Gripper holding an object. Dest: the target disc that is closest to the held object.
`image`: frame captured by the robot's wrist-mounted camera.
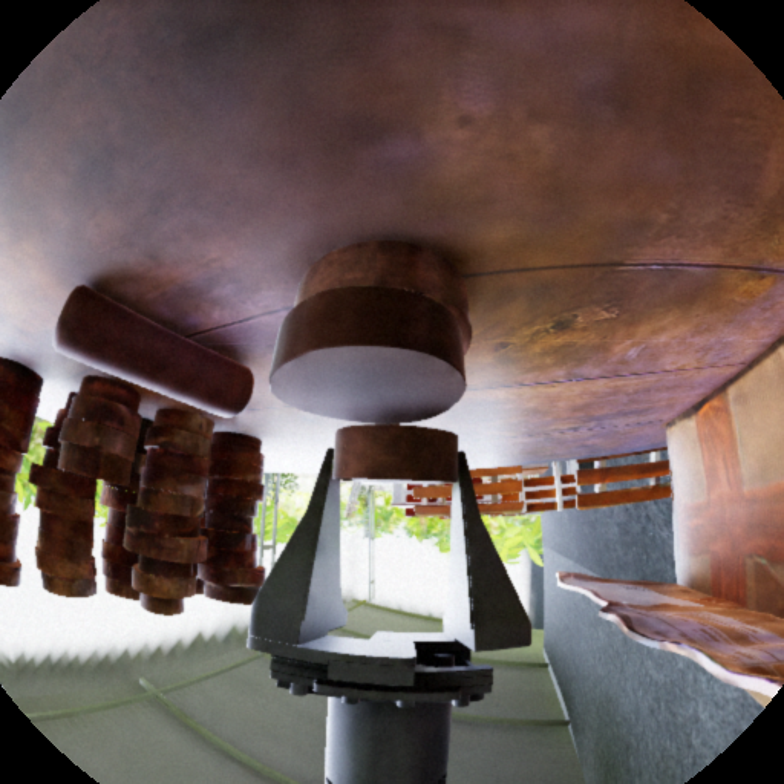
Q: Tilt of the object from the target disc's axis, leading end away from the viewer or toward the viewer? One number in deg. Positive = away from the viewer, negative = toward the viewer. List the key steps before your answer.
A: If it were straight, the object would be seen about 76° from end-on
It's seen about 81° from end-on
Its back end leans 81 - 76 = 5° away from the viewer, so its leading end points toward the viewer
=> -5

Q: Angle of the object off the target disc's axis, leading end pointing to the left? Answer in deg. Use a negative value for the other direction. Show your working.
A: Leading end at (395, 437)
10 mm back along its center line: (395, 461)
If it were straight, that would be at (395, 461)
The difference has a component of 0.5 px to the left
At about 2.45 px/mm, that's 0.5 / 2.45 = 0.2 mm
Its back end leans asin(0.2 / 10) = 1° that way, so its leading end points to the right
=> -1

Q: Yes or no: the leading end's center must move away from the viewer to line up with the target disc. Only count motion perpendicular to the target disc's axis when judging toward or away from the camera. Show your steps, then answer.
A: Leading end at (395, 437), target disc at (371, 396)
Gap along the axis ≈ 5.3 mm
Pushed straight on, it lands at (395, 425)
Its miss has a component of 28.2 px away from the viewer
Scale that way ≈ 0.82 px/mm
Offset = 28.2 / 0.82 = 34.4 mm
=> No
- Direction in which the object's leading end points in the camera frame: [0.03, -0.96, 0.29]
